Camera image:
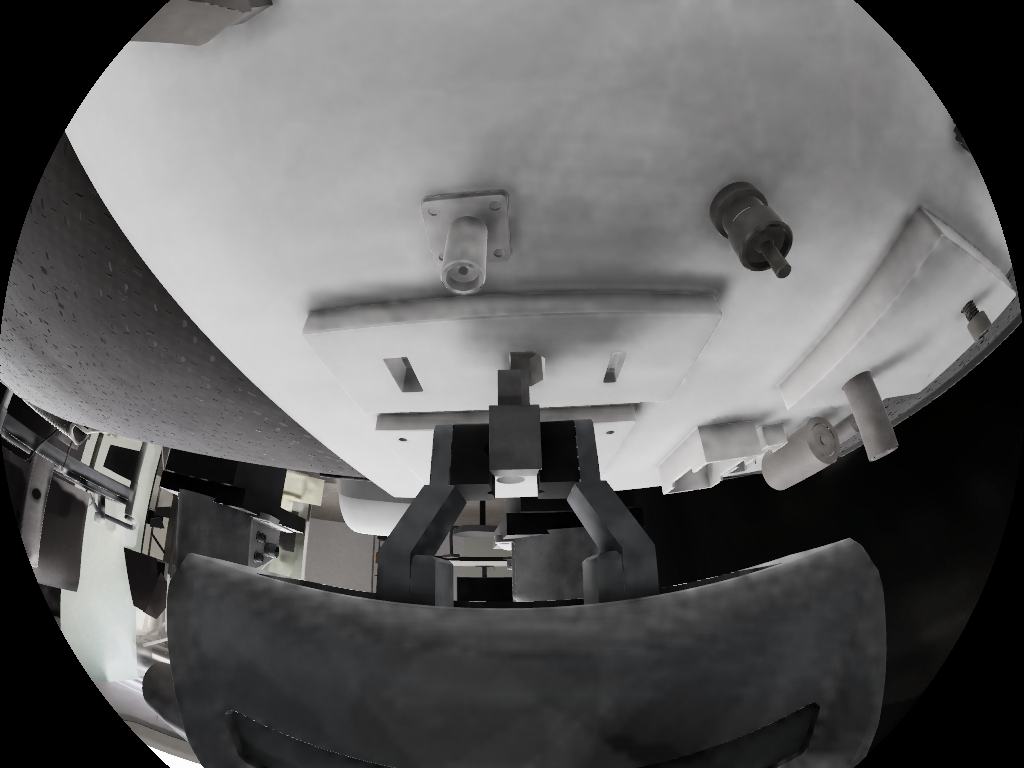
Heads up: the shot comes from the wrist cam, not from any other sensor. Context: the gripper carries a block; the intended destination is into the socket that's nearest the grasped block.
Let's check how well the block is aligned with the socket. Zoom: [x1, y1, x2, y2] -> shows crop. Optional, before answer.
[430, 320, 630, 520]
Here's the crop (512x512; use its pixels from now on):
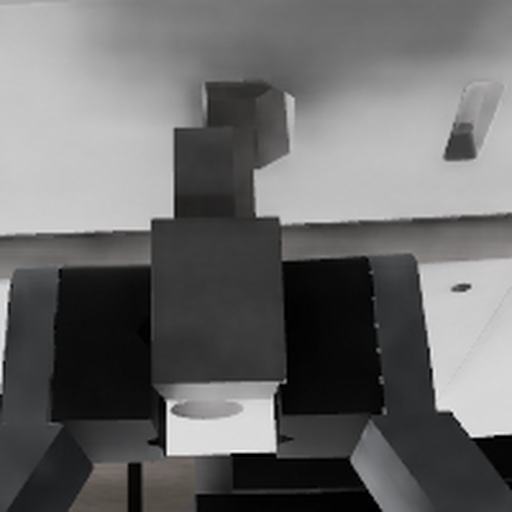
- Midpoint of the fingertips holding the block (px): (216, 272)
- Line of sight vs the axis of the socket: 56.8°
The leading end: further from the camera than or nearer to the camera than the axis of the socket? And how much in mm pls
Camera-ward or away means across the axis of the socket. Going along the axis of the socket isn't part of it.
Nearer, 3 mm
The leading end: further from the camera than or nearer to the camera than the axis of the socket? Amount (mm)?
Nearer, 3 mm
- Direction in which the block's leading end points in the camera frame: [-0.02, -0.94, 0.33]
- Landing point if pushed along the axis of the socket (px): (211, 115)
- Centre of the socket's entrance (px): (247, 129)
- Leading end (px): (212, 154)
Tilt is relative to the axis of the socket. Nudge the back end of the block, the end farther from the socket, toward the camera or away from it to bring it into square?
Toward the camera
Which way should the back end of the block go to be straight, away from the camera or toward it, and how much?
Toward the camera, 11.8 degrees.
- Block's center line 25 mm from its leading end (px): (218, 384)
